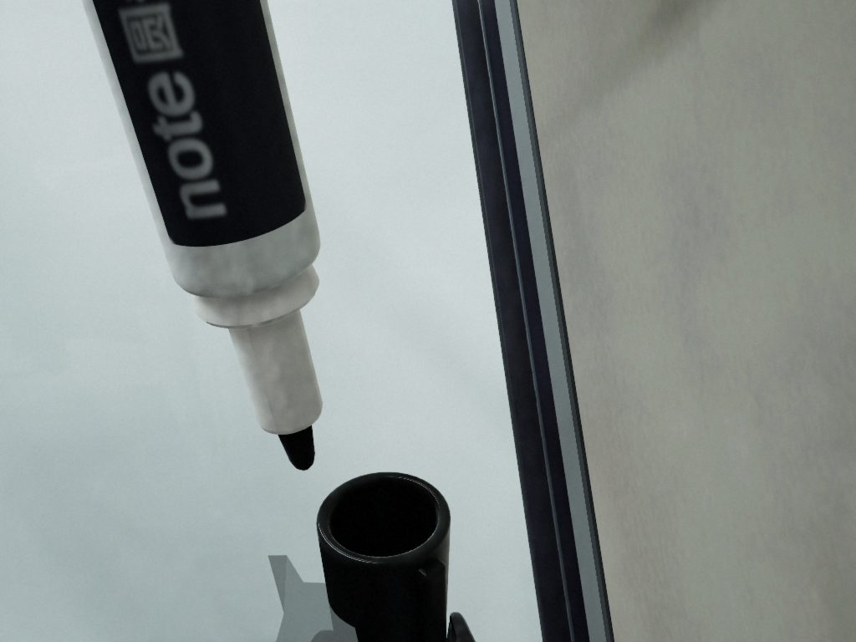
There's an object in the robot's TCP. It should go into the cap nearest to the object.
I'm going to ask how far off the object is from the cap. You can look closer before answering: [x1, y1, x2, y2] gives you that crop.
[50, 182, 510, 642]
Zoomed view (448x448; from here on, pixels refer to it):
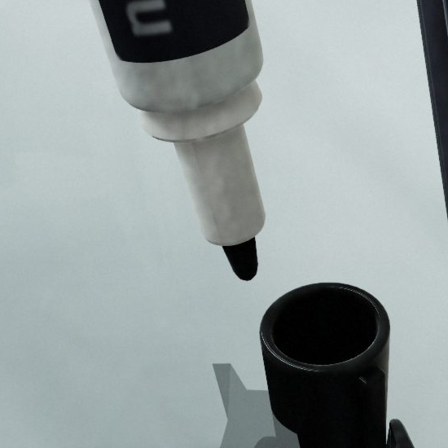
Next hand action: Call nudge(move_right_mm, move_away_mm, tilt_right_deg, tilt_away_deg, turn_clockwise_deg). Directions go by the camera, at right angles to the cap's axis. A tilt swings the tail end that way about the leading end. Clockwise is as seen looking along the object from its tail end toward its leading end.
nudge(8.1, -8.7, 8, -2, 0)
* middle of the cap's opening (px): [324, 323]
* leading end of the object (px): [248, 278]
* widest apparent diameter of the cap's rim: 107 px
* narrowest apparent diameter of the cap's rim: 74 px
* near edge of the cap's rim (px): [329, 362]
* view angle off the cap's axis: 47.2°
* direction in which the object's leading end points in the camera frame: [0.15, 0.85, 0.50]
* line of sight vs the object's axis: 52.8°
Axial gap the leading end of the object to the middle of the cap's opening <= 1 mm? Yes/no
yes
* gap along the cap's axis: 0 mm
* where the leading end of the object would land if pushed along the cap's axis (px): [248, 279]
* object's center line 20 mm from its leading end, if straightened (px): [233, 131]
